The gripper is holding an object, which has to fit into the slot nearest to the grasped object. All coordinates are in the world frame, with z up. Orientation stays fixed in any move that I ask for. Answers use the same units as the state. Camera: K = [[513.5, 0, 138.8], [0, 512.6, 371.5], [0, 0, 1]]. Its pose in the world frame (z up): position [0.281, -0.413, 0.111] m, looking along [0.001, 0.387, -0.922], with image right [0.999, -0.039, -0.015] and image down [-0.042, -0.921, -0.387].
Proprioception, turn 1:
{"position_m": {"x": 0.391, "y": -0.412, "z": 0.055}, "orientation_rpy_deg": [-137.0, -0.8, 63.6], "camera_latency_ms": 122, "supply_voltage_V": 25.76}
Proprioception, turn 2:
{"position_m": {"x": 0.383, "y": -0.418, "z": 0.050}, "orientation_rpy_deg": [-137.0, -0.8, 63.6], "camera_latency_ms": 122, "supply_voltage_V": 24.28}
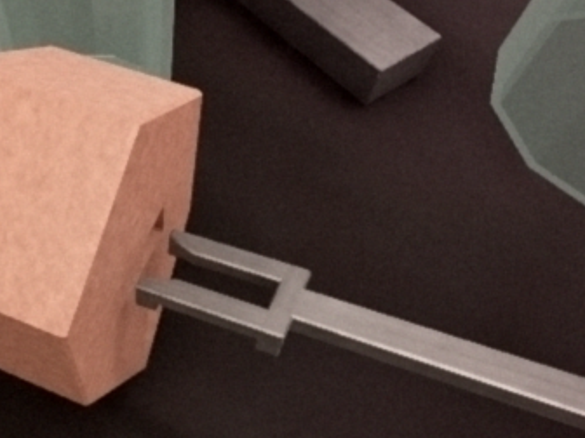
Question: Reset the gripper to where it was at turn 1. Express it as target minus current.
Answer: {"x": 0.008, "y": 0.006, "z": 0.005}

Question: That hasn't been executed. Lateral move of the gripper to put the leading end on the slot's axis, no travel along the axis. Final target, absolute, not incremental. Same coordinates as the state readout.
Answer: {"x": 0.383, "y": -0.417, "z": 0.050}
